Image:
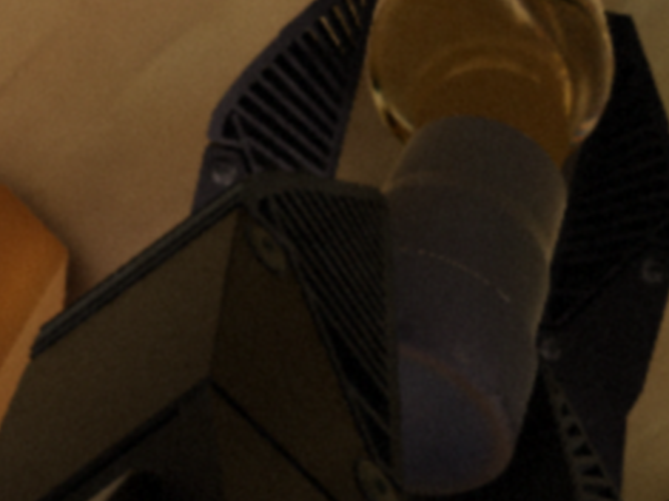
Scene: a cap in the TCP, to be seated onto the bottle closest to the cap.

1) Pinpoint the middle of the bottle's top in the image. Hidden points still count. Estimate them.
(491, 138)
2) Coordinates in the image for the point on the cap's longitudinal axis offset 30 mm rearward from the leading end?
(420, 329)
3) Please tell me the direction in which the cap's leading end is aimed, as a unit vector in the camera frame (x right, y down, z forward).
[0.24, -0.59, 0.77]
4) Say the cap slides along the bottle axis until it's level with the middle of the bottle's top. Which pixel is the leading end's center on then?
(483, 152)
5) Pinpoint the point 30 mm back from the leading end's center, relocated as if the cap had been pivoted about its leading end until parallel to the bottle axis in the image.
(482, 291)
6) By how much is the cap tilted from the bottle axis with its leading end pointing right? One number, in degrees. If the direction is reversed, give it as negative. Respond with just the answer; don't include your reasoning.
+16
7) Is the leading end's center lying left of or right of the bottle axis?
left
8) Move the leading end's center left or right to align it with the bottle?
right
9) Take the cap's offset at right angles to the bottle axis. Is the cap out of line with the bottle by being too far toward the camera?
No
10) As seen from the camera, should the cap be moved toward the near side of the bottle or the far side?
near
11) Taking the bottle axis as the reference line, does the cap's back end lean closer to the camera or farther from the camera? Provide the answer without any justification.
farther
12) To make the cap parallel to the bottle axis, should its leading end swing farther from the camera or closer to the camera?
farther
